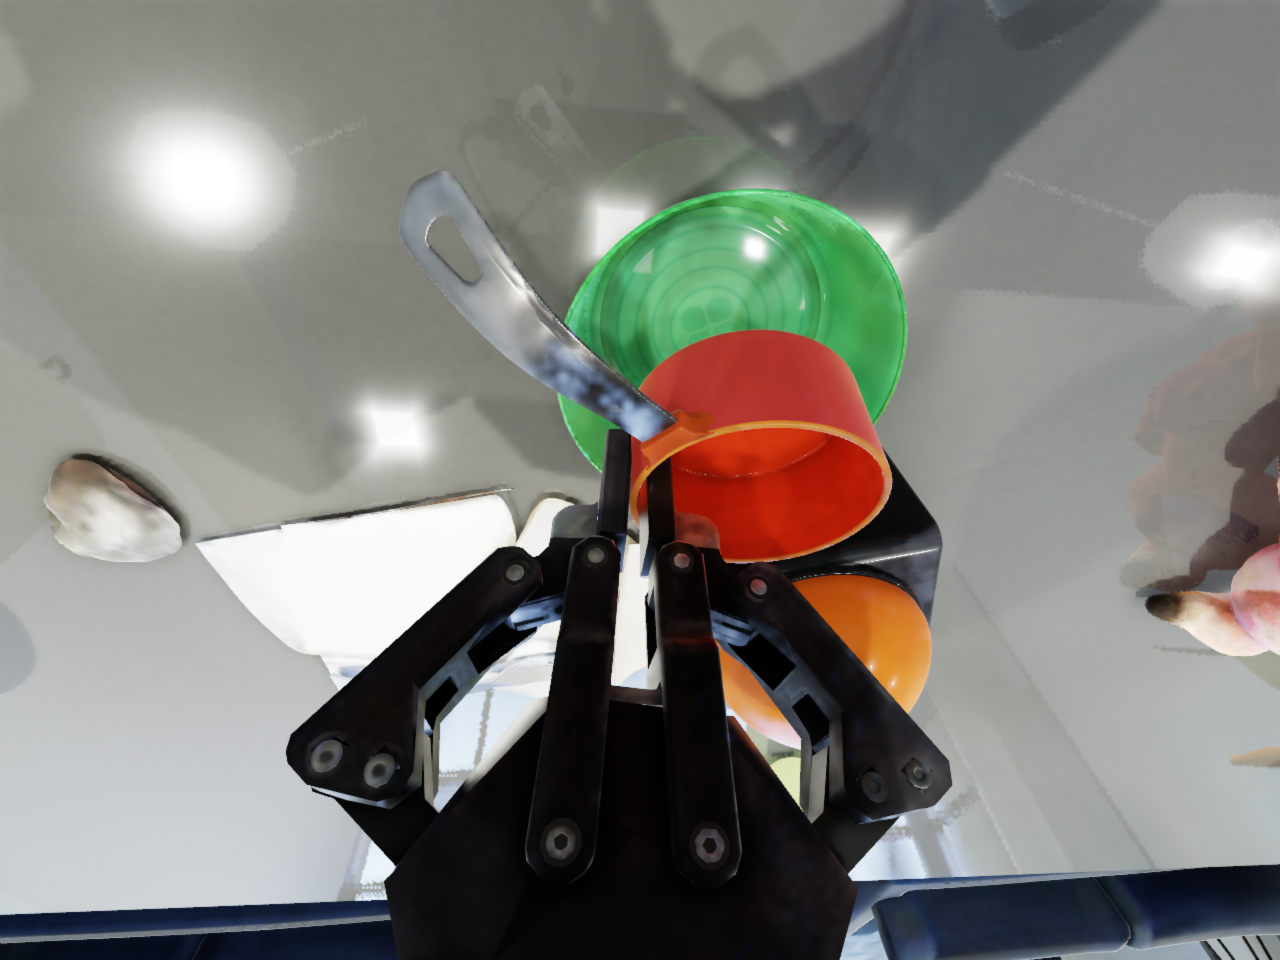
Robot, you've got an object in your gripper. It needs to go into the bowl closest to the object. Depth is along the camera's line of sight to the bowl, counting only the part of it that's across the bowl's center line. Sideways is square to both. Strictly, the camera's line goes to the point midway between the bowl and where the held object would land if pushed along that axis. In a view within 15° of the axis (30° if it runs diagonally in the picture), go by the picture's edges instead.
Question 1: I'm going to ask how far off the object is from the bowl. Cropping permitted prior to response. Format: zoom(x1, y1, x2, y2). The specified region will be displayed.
zoom(400, 0, 1020, 620)
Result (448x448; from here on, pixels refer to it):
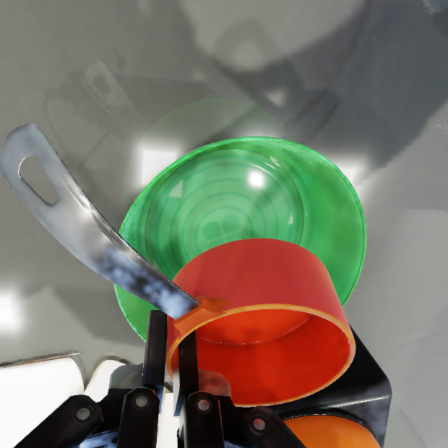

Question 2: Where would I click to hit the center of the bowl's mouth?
[238, 275]

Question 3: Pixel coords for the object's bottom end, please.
[242, 295]

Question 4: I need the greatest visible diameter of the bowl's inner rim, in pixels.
256 px

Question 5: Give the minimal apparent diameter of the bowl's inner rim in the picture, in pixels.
216 px

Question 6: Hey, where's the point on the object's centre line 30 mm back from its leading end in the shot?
[251, 351]

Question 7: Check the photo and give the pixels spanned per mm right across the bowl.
2.2

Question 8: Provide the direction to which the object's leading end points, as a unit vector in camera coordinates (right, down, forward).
[-0.02, -0.83, 0.55]

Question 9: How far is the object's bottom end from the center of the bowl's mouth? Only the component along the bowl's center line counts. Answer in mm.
15.4 mm

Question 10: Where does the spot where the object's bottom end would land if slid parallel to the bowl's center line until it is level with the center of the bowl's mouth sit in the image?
[236, 277]

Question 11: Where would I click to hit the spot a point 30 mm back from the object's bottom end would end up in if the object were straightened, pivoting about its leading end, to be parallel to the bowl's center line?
[257, 336]

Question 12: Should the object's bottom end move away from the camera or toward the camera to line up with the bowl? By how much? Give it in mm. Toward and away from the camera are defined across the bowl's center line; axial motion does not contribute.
toward, 0.7 mm

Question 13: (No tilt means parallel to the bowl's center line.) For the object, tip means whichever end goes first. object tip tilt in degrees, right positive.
8

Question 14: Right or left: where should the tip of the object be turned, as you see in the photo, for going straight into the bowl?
left

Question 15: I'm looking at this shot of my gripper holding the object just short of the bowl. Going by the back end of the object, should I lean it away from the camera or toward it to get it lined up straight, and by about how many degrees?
Toward the camera, 15°
